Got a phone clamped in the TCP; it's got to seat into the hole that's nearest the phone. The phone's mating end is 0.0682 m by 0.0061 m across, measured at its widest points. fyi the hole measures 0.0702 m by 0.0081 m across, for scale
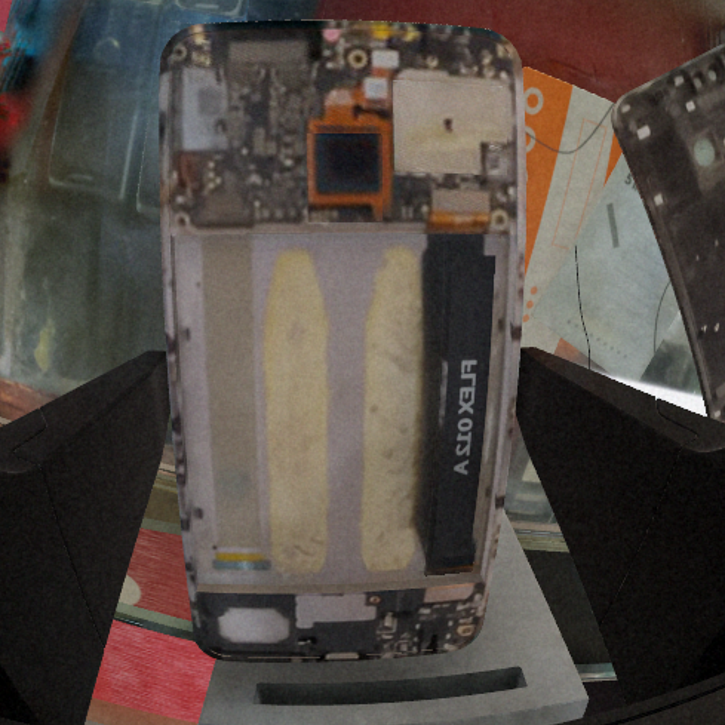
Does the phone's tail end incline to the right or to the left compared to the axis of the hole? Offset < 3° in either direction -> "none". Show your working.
Leading end at (338, 654)
50 mm back along its center line: (342, 477)
If it were straight, that would be at (326, 482)
The difference has a component of 16.0 px to the right
At about 4.94 px/mm, that's 16.0 / 4.94 = 3.2 mm
Its tail end leans asin(3.2 / 50) = 4° that way, so its leading end points to the left
Answer: right
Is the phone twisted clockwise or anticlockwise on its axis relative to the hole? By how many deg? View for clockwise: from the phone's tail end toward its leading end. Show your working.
Across its leading end, its midline runs from (212, 653) to (461, 644)
Matched to the hole, that would run from (214, 647) to (462, 650)
So it's rolled about 4° anticlockwise
Answer: 4° anticlockwise
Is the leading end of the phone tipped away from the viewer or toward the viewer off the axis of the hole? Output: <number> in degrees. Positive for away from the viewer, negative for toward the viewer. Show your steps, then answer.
If it were straight, the phone would be seen about 44° from end-on
It's seen about 46° from end-on
Its tail end leans 46 - 44 = 2° away from the viewer, so its leading end points toward the viewer
Answer: -2
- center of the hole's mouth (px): (390, 691)
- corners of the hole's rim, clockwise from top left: (256, 682), (520, 665), (527, 686), (252, 704)
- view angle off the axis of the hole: 40°
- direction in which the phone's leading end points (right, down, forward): [0.01, 0.99, 0.13]
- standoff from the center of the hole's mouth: 15.6 mm
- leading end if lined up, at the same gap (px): (391, 652)
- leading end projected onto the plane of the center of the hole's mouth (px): (341, 692)
